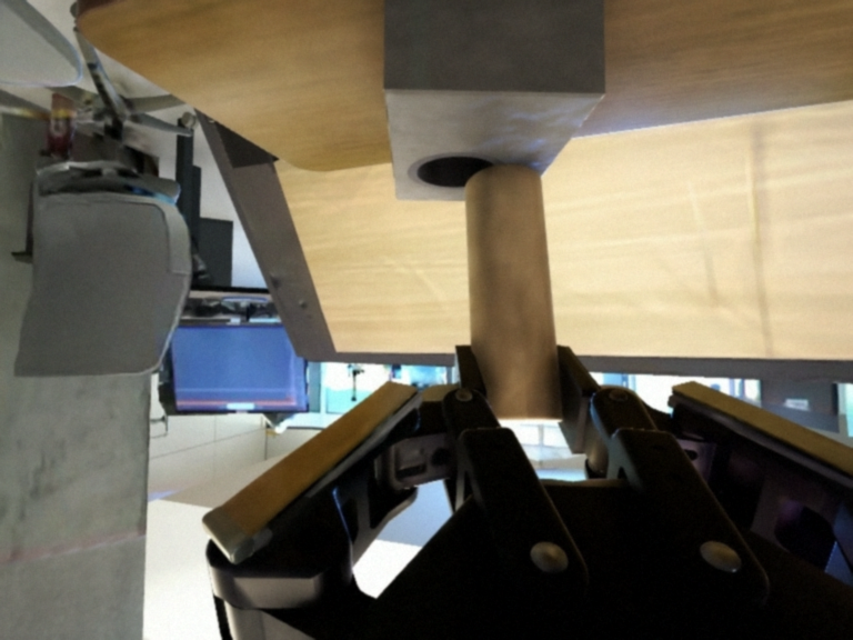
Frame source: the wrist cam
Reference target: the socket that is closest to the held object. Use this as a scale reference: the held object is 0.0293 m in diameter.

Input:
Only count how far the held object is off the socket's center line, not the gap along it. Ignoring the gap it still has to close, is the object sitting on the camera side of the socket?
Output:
No
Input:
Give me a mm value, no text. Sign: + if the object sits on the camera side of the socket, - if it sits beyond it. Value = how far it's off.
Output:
-6
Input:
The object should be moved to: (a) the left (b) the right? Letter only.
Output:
a
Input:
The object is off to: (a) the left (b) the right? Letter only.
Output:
b
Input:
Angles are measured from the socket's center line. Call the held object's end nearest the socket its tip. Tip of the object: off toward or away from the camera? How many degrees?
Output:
Away, 12.9°
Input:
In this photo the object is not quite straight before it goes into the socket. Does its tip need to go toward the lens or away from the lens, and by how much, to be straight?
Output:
Toward the lens, 12.9°
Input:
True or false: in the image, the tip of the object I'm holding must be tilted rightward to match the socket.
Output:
True
